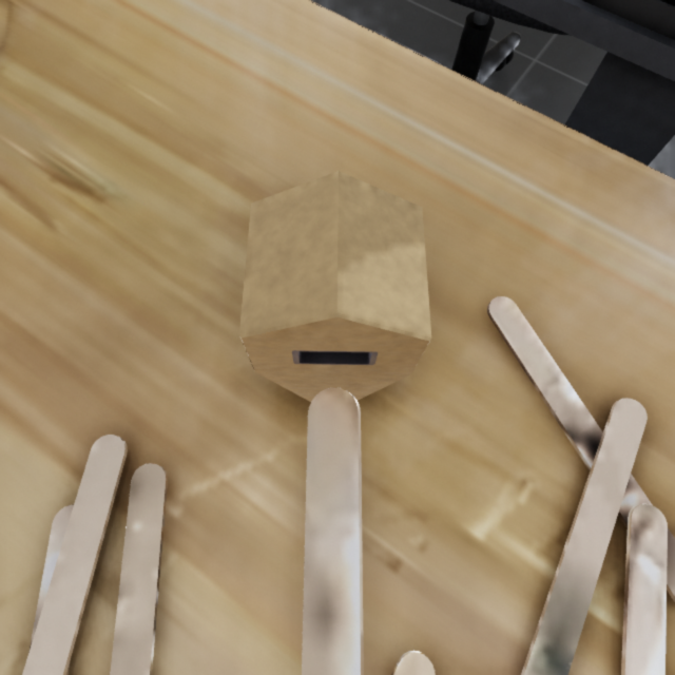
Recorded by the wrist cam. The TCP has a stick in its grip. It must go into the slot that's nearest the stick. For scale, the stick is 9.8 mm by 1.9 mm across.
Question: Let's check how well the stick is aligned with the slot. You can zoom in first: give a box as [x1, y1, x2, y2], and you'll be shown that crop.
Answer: [210, 240, 530, 560]
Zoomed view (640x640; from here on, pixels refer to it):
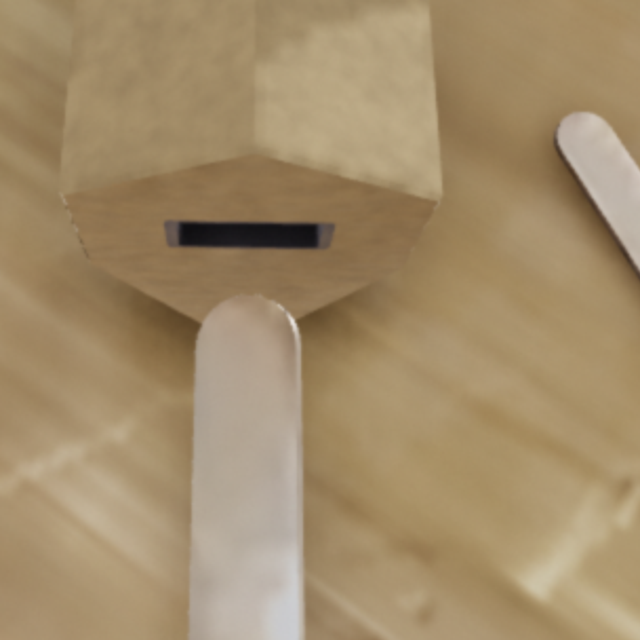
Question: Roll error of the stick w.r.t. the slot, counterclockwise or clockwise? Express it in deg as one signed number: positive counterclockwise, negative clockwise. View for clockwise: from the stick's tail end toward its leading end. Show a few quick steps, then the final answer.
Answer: Across its leading end, its midline runs from [212, 298] to [284, 293]
Matched to the slot, that would run from [210, 295] to [285, 296]
So it's rolled about 19° counterclockwise
So: +19
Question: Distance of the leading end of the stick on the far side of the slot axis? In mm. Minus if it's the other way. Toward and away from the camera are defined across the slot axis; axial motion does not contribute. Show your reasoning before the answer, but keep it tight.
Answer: Leading end at [248, 295], slot at [249, 235]
Gap along the axis ≈ 8.5 mm
Pushed straight in, it lands at [248, 211]
Its miss has a component of 24.3 px to the near side
Scale that way ≈ 3.46 px/mm
Offset = 24.3 / 3.46 = 7.0 mm
So: -7.0
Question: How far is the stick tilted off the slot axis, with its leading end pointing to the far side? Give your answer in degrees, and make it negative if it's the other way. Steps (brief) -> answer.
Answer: If it were straight, the stick would be seen about 74° from end-on
It's seen about 77° from end-on
Its tail end leans 77 - 74 = 3° to the far side, so its leading end points to the near side
So: -3
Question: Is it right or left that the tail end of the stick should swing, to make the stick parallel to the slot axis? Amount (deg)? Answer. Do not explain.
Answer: 0°
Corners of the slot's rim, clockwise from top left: [175, 222], [324, 224], [318, 247], [178, 245]
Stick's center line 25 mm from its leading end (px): [246, 582]
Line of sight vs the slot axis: 70°
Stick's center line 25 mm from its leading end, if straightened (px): [245, 582]
